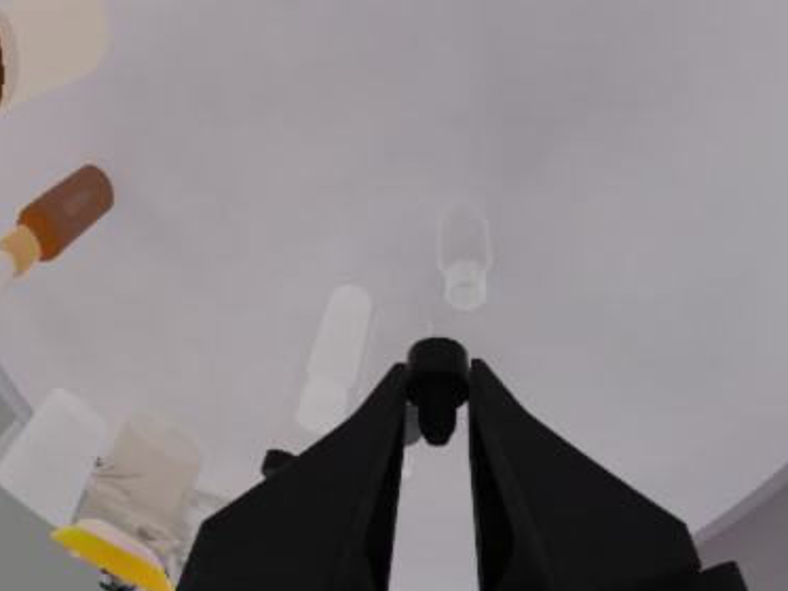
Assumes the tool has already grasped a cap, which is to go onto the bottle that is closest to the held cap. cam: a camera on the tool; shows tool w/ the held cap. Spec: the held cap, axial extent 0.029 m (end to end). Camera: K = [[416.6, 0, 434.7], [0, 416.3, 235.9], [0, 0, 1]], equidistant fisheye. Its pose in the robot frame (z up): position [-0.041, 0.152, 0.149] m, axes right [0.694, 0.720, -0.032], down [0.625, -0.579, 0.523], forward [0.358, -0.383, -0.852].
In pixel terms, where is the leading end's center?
(437, 359)
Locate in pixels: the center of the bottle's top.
(465, 294)
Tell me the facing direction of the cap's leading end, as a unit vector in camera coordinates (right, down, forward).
[0.02, -0.48, 0.88]
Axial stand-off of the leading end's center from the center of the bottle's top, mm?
21.6 mm
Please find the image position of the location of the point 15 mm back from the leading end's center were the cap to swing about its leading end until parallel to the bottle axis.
(435, 399)
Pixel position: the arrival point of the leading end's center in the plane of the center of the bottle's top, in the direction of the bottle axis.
(439, 311)
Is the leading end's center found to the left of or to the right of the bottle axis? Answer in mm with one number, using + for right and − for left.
-8.7
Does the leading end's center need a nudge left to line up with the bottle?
No
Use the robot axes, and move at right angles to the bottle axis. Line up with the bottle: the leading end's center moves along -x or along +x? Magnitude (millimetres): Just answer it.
0.6 mm +x
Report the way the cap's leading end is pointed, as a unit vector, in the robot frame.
[0.03, -0.05, -1.00]
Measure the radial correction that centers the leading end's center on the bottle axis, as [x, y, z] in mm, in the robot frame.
[0.6, 11.3, 0.0]
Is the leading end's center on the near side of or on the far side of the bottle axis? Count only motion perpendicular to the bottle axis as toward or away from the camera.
Far side
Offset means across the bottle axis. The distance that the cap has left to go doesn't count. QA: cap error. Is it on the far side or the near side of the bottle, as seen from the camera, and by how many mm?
Far side, 7.2 mm
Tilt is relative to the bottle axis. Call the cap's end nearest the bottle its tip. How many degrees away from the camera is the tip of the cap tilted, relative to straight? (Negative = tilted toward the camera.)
3.1°
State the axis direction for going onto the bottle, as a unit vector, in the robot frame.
[0.00, 0.00, -1.00]
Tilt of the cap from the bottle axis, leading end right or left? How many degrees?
0.9 degrees left
